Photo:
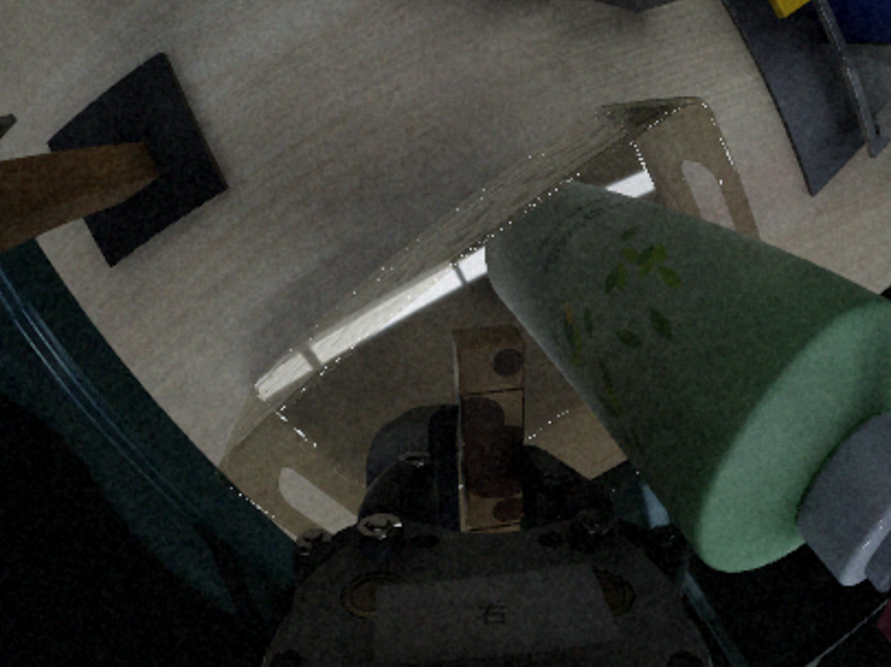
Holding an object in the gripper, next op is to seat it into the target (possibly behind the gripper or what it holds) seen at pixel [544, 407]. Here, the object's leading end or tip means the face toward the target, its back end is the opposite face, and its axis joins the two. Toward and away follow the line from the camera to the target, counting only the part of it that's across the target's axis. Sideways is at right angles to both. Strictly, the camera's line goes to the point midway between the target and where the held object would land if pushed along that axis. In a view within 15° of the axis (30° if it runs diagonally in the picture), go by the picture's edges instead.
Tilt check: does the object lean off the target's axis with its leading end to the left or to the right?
Right

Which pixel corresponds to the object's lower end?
(486, 440)

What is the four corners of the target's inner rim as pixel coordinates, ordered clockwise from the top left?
(214, 475), (701, 96), (786, 351), (426, 609)

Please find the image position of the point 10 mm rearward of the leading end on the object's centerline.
(491, 455)

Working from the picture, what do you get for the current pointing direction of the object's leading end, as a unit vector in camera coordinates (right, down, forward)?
[-0.15, -0.50, 0.86]

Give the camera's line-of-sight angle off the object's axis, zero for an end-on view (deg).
37.0 deg

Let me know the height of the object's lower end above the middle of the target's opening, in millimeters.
15.0 mm
